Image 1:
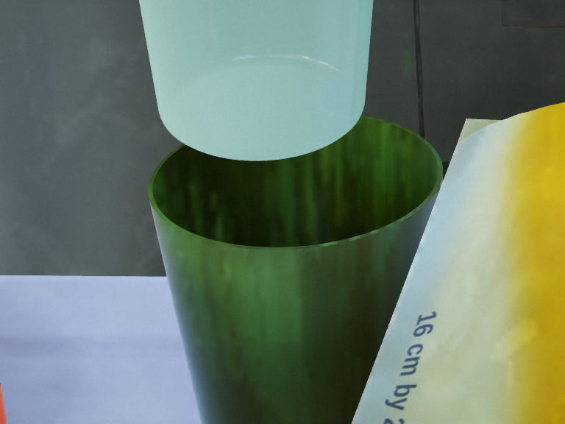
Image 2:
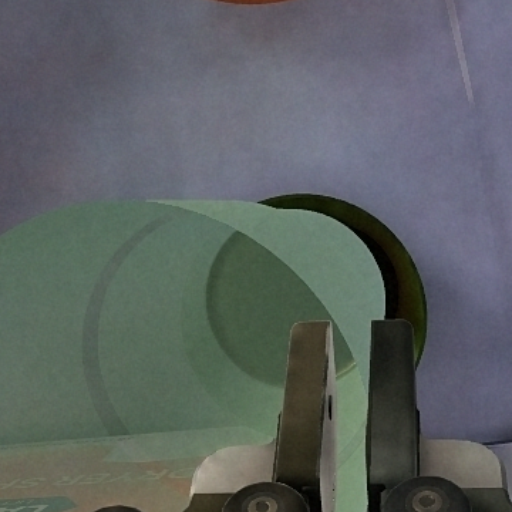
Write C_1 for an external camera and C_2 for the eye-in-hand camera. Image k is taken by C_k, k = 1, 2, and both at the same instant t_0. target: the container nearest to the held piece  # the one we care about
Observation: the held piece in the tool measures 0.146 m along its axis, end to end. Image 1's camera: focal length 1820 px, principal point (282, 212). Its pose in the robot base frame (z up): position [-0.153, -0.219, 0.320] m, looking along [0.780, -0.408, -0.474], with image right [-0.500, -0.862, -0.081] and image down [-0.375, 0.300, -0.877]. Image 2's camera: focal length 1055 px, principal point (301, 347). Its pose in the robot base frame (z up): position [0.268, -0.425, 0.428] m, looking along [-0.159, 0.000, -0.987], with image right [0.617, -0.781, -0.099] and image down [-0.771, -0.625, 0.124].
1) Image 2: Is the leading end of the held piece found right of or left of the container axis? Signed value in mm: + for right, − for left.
0
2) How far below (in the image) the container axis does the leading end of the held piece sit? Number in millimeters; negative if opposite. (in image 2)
-8
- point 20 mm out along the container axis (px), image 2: (295, 325)
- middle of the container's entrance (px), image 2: (302, 319)
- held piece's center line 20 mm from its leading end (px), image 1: (258, 41)
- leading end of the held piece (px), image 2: (295, 299)
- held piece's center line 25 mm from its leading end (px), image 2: (279, 314)
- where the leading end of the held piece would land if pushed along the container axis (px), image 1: (268, 173)
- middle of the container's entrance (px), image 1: (295, 176)
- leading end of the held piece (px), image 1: (262, 109)
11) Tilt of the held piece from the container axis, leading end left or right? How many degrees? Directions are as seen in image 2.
4° right
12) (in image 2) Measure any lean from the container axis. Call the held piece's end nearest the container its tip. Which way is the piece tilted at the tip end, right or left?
Right
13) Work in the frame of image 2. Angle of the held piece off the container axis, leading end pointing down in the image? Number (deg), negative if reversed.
-5
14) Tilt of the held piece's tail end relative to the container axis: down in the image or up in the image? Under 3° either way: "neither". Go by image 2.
down
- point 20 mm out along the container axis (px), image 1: (289, 107)
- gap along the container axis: 19 mm
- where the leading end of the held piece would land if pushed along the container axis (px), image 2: (302, 294)
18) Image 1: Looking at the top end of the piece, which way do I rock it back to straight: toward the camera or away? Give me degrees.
Away from the camera, 6°
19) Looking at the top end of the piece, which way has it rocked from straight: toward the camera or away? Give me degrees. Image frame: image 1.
Toward the camera, 6°
